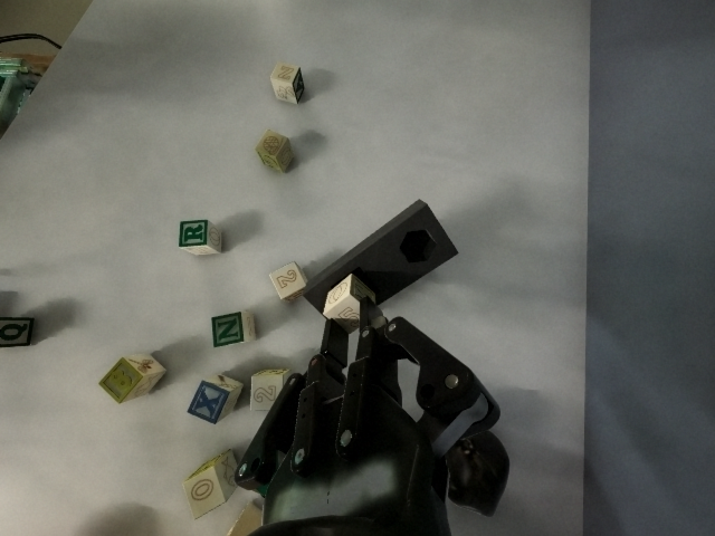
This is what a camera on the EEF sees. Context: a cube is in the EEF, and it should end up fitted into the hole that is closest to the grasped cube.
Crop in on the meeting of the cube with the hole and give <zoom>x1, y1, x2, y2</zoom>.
<zoom>290, 250, 410, 370</zoom>
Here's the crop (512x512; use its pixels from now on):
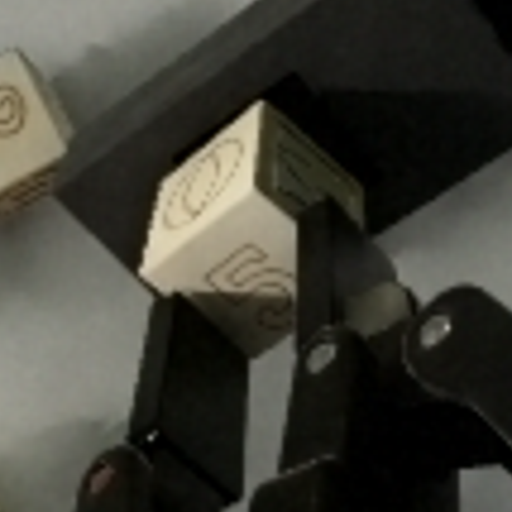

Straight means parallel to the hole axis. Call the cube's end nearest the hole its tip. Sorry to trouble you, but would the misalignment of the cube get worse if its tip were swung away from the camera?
No

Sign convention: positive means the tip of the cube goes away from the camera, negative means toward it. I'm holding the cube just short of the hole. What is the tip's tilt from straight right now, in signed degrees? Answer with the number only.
-5

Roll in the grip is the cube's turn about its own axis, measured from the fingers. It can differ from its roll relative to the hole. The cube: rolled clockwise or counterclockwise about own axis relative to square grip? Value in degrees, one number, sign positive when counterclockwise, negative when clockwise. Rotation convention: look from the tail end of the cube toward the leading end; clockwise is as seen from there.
7

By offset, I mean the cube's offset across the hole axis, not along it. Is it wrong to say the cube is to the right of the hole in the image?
Yes

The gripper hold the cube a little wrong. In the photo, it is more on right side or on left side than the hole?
Left side

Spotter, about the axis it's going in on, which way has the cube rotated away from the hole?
Counterclockwise

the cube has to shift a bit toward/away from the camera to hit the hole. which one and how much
toward, 2.1 mm

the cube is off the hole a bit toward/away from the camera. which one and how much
away, 2.1 mm

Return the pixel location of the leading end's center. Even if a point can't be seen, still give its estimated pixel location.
(262, 184)

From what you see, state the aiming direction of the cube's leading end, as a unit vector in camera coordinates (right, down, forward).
[0.04, -0.49, 0.87]

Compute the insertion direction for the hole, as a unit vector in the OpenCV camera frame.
[-0.01, -0.41, 0.91]

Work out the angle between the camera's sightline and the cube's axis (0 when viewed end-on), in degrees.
36°

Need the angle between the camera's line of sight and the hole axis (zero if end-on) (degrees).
29°

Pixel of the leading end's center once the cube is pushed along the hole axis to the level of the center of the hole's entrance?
(262, 176)

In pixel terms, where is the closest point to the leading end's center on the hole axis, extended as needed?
(279, 175)
